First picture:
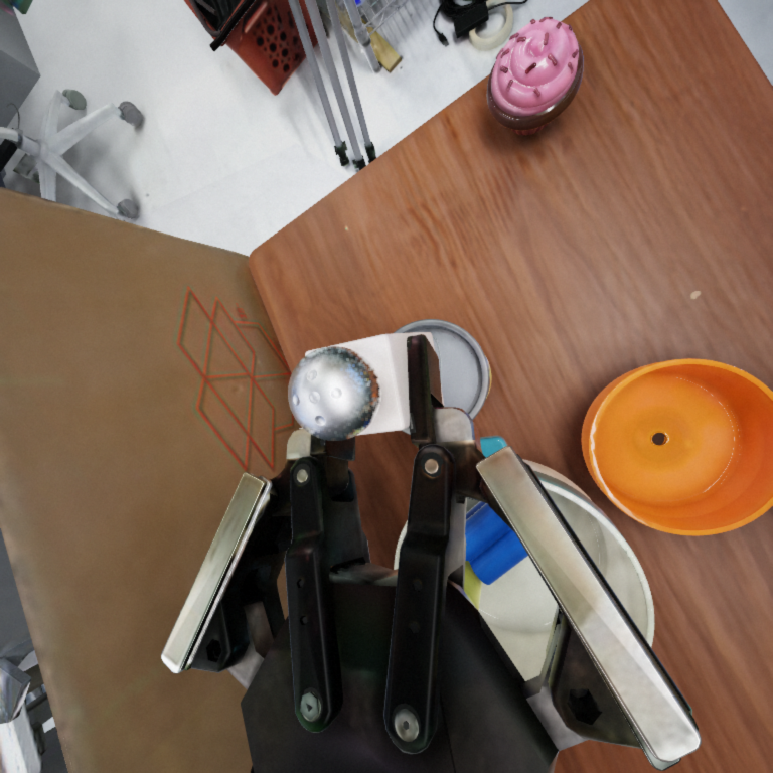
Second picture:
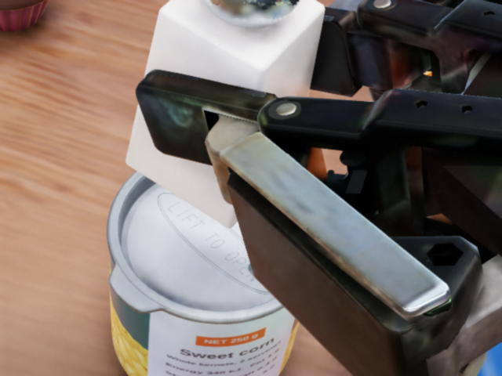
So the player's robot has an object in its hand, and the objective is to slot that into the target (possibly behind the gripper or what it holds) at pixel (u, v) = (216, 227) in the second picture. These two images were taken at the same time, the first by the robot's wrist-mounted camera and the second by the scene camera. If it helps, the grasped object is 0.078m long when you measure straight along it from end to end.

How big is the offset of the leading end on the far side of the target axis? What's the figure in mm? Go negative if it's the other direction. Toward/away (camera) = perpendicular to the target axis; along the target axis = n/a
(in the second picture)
-2
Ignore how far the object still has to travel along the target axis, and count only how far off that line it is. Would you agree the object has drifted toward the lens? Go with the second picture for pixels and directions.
Yes
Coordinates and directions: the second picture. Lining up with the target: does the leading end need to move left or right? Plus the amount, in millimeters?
Right, 3 mm
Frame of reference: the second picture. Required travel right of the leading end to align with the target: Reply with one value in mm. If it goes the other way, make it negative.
+3
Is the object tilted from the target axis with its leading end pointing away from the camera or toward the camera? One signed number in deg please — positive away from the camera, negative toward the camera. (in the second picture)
+1
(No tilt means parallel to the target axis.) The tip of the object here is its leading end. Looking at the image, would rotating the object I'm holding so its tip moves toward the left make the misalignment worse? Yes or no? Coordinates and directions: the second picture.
Yes
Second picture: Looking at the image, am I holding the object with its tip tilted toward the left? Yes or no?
Yes
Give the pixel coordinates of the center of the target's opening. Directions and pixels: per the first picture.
(426, 379)
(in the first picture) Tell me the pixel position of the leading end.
(401, 377)
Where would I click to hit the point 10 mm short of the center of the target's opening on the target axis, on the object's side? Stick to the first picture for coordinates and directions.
(422, 379)
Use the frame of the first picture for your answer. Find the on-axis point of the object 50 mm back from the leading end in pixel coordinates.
(359, 387)
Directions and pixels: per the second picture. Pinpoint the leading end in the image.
(212, 159)
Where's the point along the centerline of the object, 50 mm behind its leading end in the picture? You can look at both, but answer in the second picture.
(240, 26)
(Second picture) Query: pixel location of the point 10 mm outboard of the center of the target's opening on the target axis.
(219, 206)
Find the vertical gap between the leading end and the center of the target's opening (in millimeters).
34 mm
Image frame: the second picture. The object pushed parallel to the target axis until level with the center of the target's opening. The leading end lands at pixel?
(205, 231)
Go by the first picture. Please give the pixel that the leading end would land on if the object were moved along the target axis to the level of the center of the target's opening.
(419, 376)
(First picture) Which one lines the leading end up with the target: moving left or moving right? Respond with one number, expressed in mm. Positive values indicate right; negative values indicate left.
+4
